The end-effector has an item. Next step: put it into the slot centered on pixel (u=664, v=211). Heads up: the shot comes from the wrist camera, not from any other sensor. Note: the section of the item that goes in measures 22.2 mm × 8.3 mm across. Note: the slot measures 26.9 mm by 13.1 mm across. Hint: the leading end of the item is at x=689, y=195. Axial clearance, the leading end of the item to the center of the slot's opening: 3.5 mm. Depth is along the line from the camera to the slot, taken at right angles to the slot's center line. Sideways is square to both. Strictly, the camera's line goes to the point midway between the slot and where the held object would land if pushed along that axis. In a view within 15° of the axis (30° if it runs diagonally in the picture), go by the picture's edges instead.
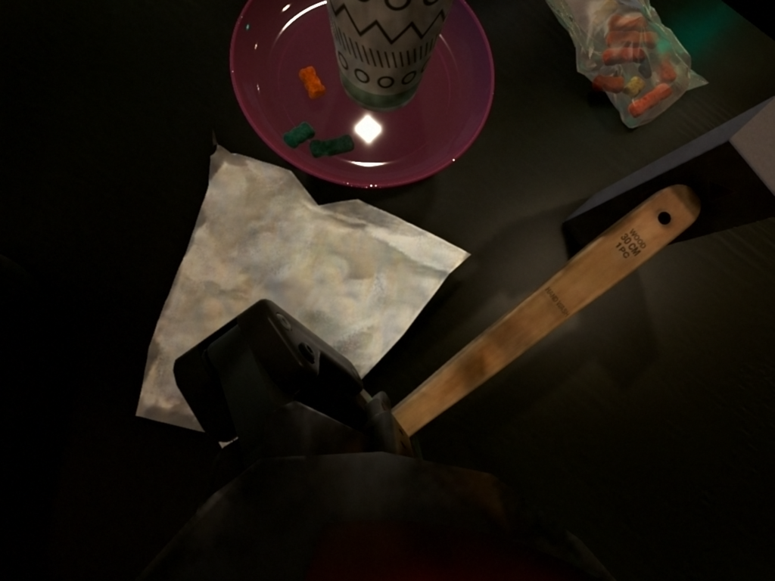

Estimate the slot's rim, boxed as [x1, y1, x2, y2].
[639, 187, 692, 233]

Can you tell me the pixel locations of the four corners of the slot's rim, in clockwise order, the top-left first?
x=639, y=197, x=660, y=187, x=692, y=226, x=669, y=233

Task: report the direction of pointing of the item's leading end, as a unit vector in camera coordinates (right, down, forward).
[0.80, -0.60, 0.09]

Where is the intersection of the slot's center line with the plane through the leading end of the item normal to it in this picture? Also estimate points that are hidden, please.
x=660, y=214

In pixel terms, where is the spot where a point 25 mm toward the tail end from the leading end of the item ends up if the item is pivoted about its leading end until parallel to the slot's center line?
x=658, y=224

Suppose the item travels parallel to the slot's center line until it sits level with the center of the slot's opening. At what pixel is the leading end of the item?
x=694, y=191

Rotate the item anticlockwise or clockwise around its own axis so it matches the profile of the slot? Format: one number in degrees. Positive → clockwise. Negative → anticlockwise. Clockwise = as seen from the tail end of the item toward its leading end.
1

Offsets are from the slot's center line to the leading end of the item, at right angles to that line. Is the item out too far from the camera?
No

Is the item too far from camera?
No

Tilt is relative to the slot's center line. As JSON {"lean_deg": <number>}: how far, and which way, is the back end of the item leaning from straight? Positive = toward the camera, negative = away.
{"lean_deg": -4}

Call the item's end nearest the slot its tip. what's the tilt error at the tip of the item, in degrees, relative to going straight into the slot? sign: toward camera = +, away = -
+4°

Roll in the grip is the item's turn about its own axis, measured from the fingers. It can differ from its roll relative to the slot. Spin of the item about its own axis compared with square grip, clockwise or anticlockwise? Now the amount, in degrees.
1 deg clockwise
